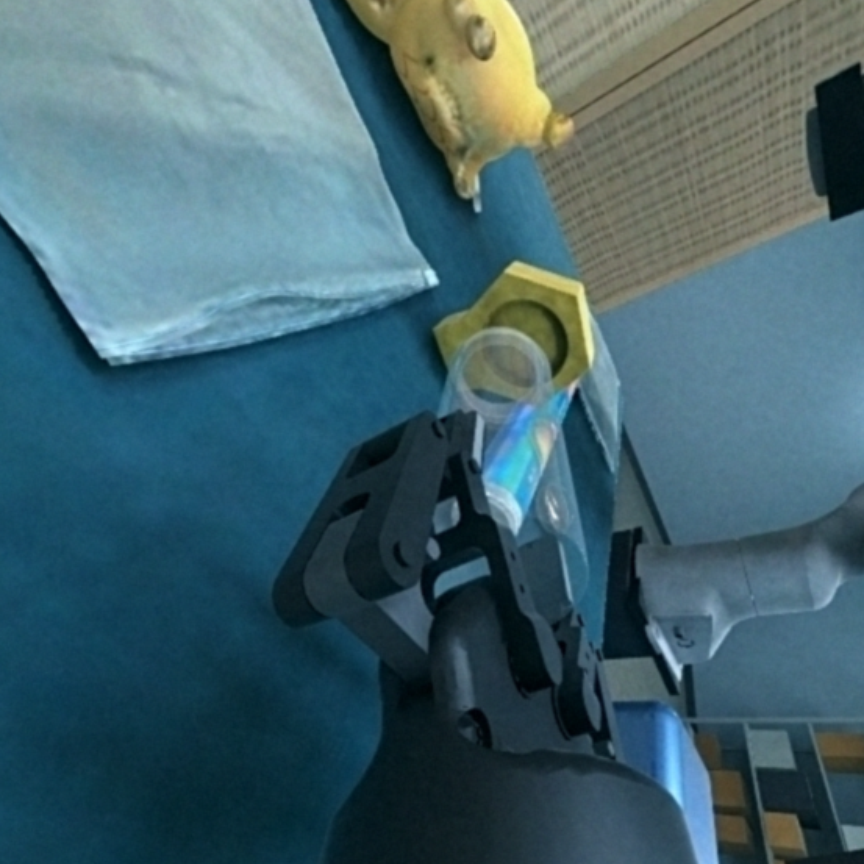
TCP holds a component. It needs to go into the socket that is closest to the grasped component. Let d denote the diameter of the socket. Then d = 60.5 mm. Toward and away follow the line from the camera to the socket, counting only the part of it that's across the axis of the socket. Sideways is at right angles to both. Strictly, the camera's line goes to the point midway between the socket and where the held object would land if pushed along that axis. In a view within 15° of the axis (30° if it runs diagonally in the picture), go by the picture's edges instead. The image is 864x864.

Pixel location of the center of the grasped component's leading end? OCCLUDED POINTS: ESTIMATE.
(500, 368)
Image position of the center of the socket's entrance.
(523, 346)
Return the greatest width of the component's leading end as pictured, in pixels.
84 px
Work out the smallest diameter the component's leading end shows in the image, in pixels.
80 px
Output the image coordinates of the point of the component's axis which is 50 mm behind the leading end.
(499, 400)
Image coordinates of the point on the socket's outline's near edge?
(547, 307)
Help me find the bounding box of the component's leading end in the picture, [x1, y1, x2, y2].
[458, 325, 542, 406]
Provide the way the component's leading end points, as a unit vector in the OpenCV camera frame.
[-0.01, -0.61, 0.79]
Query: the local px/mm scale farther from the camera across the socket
1.4
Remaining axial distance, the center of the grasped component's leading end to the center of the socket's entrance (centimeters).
Can't tell exactly at this size: probably 0.00 to 1.50 cm. A closer look would help.
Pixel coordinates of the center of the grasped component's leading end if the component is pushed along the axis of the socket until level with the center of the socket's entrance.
(502, 364)
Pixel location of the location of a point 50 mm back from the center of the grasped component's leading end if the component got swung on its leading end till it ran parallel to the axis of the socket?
(479, 400)
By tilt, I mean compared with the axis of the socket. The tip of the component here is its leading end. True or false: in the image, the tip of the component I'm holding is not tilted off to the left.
False
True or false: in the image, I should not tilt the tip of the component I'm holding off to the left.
True
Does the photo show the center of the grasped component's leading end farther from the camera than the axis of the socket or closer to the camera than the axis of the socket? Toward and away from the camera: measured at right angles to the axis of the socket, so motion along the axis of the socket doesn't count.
Farther
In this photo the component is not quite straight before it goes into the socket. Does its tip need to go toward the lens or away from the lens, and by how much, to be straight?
Toward the lens, 8°
